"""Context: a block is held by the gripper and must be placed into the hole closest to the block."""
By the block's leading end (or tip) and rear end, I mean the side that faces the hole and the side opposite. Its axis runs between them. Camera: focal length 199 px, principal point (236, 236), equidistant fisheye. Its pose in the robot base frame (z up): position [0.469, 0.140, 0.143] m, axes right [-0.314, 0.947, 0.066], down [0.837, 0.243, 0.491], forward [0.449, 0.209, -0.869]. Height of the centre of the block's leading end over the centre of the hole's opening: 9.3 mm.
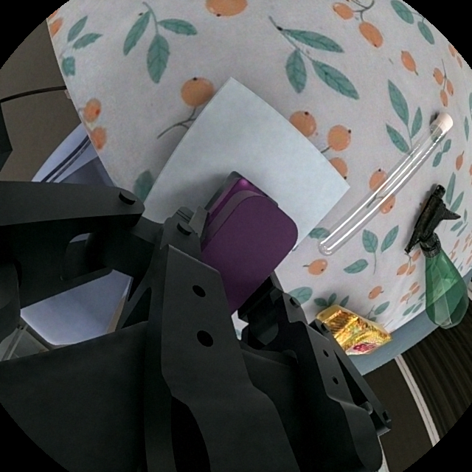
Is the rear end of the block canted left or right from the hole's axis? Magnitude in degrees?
Right, 4 deg
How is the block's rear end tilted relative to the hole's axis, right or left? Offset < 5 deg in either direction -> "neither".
neither
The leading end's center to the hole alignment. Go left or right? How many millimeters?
0 mm
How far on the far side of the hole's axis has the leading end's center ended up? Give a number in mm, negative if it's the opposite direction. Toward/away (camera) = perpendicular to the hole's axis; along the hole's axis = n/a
+1
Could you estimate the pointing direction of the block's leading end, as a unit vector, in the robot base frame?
[0.21, 0.00, -0.98]
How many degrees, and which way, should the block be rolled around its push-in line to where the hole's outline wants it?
2° counterclockwise.
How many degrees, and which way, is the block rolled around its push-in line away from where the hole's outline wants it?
2° clockwise.
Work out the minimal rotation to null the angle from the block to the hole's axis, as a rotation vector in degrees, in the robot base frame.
[0, 12, 0]
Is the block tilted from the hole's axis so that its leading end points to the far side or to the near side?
Far side
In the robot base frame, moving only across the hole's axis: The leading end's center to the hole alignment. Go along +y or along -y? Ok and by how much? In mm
0 mm
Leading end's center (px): (223, 238)
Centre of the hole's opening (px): (223, 229)
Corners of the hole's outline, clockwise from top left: (233, 169), (280, 204), (216, 275), (173, 252)
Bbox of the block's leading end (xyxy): [170, 175, 279, 290]
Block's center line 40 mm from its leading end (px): (231, 270)
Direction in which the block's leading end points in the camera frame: [-0.13, -0.31, 0.94]
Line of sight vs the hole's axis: 28 deg
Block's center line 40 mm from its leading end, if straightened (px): (224, 287)
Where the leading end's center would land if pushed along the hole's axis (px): (223, 230)
